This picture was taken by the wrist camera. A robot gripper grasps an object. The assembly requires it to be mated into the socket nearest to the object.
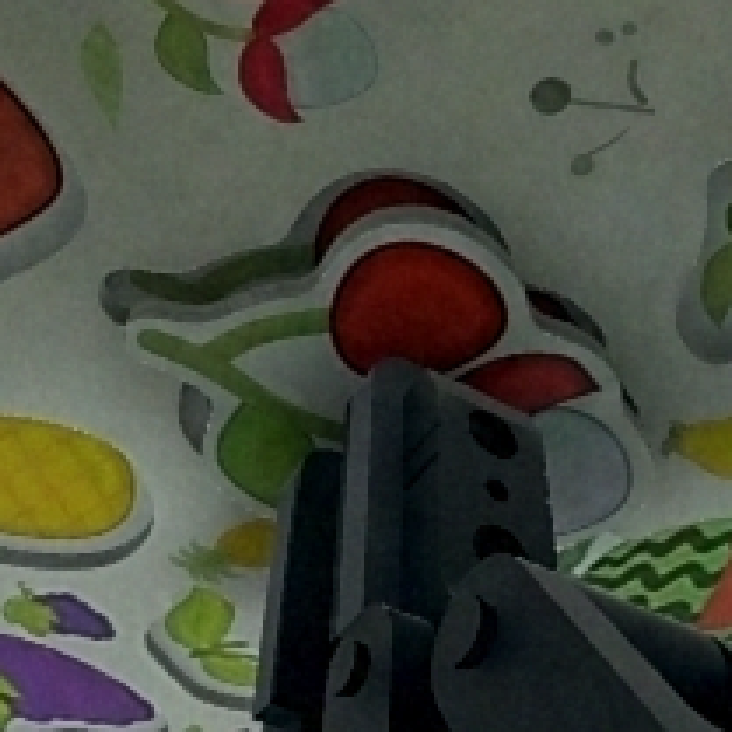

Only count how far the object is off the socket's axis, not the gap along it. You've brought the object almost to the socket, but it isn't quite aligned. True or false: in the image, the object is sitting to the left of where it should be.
False
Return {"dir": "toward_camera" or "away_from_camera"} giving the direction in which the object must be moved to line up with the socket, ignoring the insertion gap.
{"dir": "toward_camera"}
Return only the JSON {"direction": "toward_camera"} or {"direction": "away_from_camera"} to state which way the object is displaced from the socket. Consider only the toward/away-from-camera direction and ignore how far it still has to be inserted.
{"direction": "away_from_camera"}
